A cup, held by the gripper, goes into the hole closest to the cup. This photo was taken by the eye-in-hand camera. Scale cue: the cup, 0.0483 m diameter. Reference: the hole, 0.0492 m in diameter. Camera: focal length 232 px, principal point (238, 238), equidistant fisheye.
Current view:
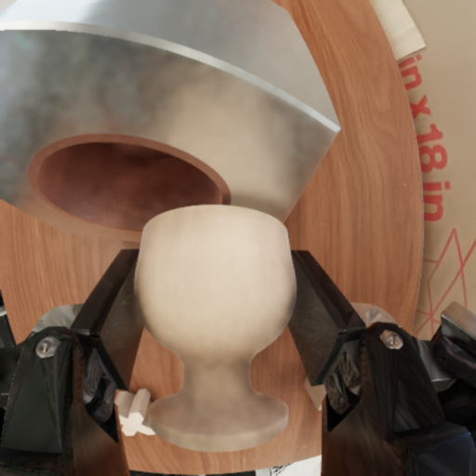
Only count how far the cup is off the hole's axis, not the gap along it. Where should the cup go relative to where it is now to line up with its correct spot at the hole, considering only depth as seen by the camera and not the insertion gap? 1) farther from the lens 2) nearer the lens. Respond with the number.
2
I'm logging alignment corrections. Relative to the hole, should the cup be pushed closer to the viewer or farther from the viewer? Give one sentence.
It should be pushed closer to the viewer.
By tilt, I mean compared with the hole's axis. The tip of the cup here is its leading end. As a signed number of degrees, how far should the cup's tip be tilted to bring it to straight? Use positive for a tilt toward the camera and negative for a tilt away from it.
+6°
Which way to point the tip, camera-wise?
Toward the camera.
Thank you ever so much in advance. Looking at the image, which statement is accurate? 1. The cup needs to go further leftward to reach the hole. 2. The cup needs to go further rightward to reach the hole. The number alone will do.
1
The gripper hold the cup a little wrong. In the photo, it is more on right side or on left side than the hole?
Right side
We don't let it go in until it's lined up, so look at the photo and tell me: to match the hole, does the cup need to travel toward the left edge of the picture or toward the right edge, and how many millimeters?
Toward the left edge, 26.3 mm
